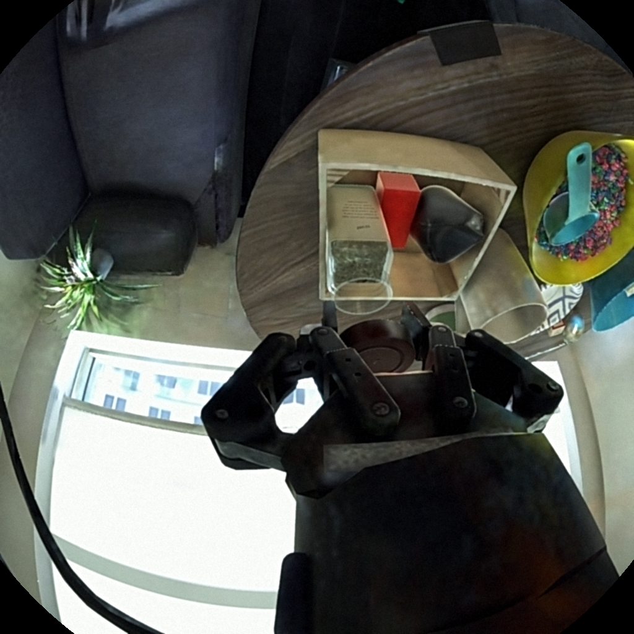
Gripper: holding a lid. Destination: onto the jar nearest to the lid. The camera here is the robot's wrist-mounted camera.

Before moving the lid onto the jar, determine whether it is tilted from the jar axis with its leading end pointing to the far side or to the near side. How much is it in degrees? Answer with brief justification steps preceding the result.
Leading end at (373, 344)
10 mm back along its center line: (375, 359)
If it were straight, that would be at (375, 360)
The difference has a component of 1.3 px to the near side
At about 0.71 px/mm, that's 1.3 / 0.71 = 1.8 mm
Its tail end leans asin(1.8 / 10) = 10° that way, so its leading end points to the far side
Final answer: Far side, 10°

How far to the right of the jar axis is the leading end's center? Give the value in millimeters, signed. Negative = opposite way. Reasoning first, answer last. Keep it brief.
Leading end at (373, 344), jar at (362, 297)
Gap along the axis ≈ 30.8 mm
Pushed straight on, it lands at (368, 301)
Its miss has a component of 5.6 px right
Scale that way ≈ 1.6 px/mm
Offset = 5.6 / 1.6 = 3.5 mm
Final answer: +3.5

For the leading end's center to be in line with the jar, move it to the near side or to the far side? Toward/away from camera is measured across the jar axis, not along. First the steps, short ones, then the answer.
Leading end at (373, 344), jar at (362, 297)
Gap along the axis ≈ 30.8 mm
Pushed straight on, it lands at (368, 301)
Its miss has a component of 4.1 px to the far side
Scale that way ≈ 0.94 px/mm
Offset = 4.1 / 0.94 = 4.4 mm
Final answer: Near side
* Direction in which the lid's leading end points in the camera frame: [0.01, -0.73, 0.68]
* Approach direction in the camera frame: [0.00, -0.84, 0.54]
